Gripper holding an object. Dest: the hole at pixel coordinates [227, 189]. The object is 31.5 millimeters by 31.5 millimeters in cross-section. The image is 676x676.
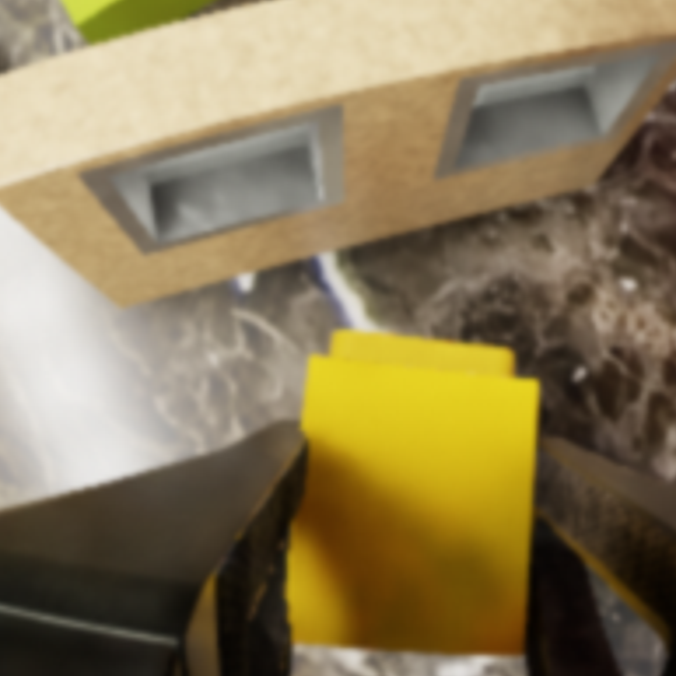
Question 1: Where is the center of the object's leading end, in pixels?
(417, 357)

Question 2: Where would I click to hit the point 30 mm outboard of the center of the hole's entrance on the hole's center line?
(269, 363)

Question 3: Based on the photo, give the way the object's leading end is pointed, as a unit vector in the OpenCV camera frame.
[0.06, -0.95, 0.32]

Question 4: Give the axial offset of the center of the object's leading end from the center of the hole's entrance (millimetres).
35.5 mm

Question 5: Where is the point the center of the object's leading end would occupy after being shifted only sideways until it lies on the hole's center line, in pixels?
(278, 397)

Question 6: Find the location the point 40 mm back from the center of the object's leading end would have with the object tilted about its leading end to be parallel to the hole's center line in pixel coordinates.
(497, 602)

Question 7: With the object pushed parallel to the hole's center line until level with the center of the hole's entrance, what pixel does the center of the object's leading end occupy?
(357, 153)

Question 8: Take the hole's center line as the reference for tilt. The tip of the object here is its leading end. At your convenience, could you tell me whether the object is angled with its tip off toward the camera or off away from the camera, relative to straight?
Away

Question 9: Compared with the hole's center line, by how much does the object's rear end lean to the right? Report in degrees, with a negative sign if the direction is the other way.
-22

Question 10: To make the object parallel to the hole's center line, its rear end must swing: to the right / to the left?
right

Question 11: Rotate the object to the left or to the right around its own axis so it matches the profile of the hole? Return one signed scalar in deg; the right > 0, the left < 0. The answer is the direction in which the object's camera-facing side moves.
-2

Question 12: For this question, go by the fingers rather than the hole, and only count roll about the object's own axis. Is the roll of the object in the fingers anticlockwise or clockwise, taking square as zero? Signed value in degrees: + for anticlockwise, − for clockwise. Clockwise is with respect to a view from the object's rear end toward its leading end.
1
